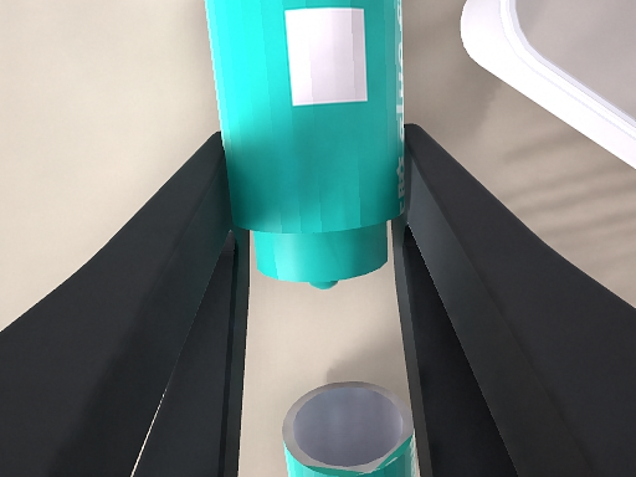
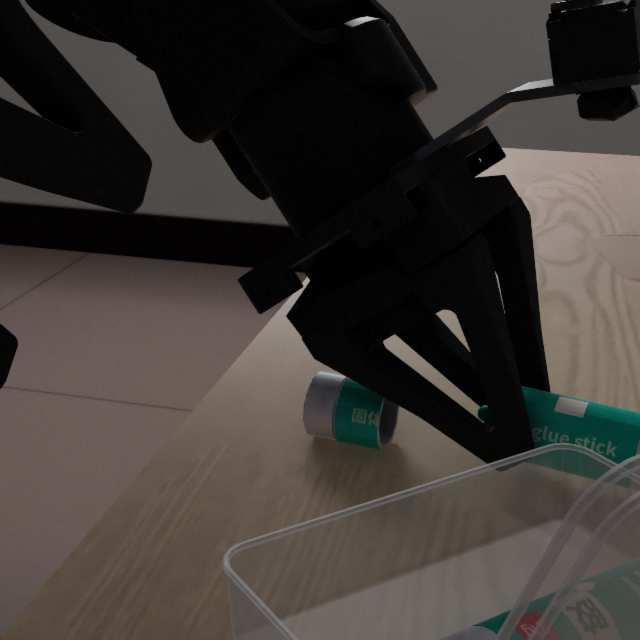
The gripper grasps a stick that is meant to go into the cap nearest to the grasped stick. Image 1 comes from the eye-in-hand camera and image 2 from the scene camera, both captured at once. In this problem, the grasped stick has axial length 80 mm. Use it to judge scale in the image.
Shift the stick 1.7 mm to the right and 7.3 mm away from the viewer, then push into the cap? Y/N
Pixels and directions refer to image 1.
No. Swing the stick's back end 3 degrees toward the viewer, pivoting on its leading end. Then make that move, and guide it straight in.
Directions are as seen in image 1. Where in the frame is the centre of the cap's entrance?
(347, 422)
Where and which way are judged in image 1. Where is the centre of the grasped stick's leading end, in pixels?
(324, 288)
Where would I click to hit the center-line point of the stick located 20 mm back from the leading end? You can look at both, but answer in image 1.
(315, 157)
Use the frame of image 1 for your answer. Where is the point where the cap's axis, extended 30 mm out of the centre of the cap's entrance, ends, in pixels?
(333, 279)
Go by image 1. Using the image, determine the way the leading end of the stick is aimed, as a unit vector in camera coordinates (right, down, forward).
[0.07, 0.96, 0.27]
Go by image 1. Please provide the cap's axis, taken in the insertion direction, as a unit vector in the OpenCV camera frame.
[0.10, 0.95, 0.31]
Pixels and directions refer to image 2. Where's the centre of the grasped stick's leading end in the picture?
(477, 411)
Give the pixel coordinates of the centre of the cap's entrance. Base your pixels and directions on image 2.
(388, 416)
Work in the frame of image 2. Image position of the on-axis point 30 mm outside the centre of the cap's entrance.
(470, 431)
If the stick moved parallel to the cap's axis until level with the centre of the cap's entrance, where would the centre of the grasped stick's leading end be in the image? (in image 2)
(390, 396)
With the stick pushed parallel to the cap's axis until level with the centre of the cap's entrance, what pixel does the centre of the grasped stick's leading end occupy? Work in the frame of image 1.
(340, 452)
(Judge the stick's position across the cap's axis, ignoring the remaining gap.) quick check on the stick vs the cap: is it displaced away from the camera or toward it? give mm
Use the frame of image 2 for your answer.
toward the camera, 1.9 mm
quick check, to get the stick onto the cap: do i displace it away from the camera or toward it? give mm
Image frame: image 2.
away from the camera, 1.9 mm
